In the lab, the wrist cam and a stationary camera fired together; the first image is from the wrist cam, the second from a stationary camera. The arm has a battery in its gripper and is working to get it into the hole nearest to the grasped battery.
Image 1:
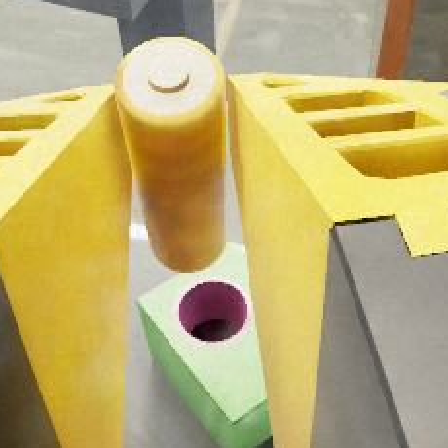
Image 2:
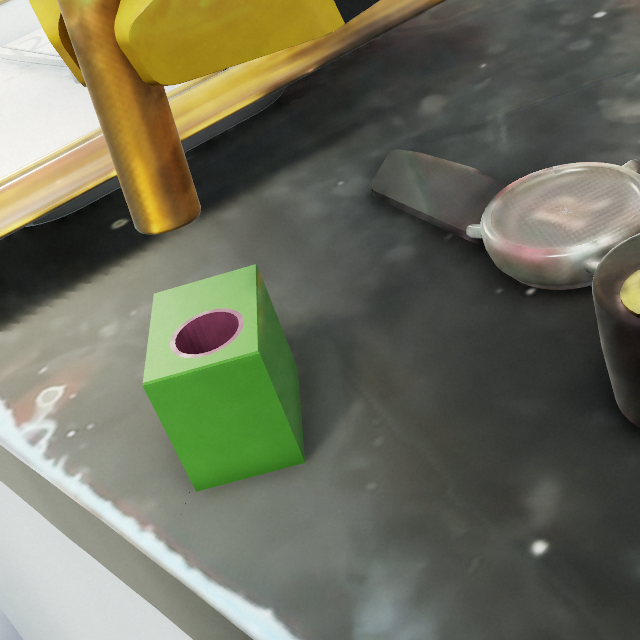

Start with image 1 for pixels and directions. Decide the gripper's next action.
Swing the battery's top 7.4° away from the camera, pivoting on its lower end. Move the battery 3.6 mm right. Then guide it straight in.
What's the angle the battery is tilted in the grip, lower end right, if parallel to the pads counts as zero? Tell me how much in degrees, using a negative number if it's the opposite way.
0.1
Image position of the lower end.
[188, 239]
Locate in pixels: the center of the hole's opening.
[213, 311]
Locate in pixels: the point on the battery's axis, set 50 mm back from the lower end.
[167, 72]
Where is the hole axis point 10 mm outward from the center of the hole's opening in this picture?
[211, 290]
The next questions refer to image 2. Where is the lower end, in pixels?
[169, 220]
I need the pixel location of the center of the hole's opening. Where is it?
[206, 332]
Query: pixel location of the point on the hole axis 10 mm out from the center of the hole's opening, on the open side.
[191, 297]
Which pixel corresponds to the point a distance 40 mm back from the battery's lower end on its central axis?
[107, 29]
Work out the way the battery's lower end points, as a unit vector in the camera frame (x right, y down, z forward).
[0.22, 0.85, 0.47]
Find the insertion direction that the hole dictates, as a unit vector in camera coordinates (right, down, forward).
[0.28, 0.78, 0.56]
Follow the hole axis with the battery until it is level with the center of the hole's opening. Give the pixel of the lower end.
[218, 334]
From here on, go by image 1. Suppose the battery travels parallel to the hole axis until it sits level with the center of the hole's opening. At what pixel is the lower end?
[196, 311]
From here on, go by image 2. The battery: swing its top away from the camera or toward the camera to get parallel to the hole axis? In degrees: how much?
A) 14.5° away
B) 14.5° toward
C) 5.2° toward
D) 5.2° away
C
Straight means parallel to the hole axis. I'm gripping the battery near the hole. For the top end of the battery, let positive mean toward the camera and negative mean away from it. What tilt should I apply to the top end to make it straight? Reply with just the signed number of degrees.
5.2
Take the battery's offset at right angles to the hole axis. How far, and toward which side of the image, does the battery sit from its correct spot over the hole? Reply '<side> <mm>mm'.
right 2.3mm
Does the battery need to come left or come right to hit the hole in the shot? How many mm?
Left, 2.3 mm
